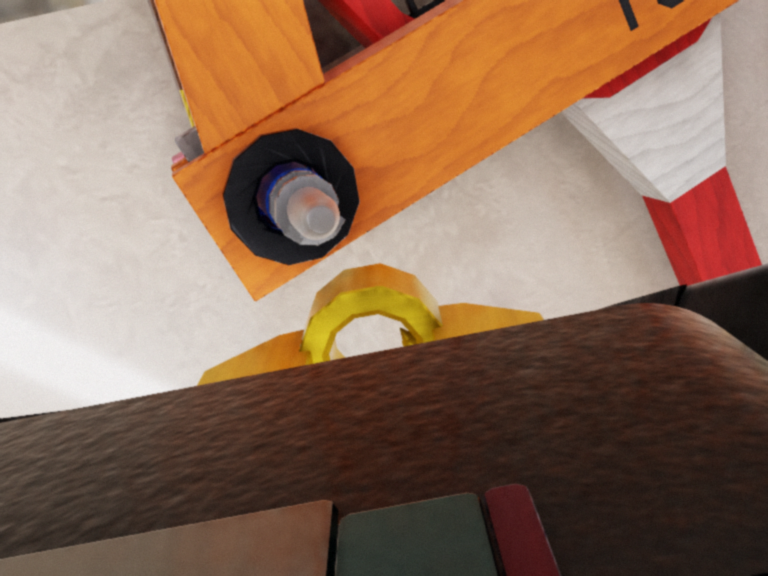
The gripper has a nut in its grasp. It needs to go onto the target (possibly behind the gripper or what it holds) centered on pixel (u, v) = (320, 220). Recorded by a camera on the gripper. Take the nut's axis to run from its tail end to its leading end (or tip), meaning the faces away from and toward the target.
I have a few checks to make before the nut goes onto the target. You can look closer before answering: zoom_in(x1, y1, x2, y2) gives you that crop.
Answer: zoom_in(150, 110, 530, 490)
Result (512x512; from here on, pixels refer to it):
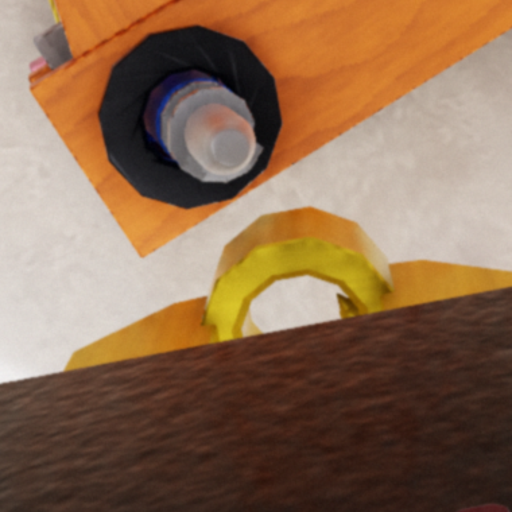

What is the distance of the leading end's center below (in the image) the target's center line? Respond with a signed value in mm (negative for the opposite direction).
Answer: 17.0

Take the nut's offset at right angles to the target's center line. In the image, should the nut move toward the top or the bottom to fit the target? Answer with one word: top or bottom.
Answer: top

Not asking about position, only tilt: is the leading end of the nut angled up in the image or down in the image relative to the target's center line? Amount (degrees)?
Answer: 0.6° up

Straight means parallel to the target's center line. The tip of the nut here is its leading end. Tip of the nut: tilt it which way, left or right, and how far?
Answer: 15.8° to the left

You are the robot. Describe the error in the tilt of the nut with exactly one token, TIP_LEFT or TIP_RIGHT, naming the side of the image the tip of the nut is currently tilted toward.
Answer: TIP_RIGHT

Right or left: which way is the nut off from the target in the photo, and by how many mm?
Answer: Right, 6.9 mm

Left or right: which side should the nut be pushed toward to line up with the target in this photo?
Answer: left

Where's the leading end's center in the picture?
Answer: (302, 295)

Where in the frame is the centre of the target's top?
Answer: (229, 148)

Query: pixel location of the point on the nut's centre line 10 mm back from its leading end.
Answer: (302, 324)

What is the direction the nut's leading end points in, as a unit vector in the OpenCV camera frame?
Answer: [-0.01, -0.27, 0.96]

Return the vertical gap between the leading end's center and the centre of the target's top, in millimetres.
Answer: 8.7

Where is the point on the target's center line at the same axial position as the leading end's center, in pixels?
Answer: (245, 161)

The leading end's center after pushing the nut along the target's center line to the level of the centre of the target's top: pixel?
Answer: (284, 275)

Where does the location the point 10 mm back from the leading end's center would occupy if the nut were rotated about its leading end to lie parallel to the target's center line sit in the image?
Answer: (326, 321)
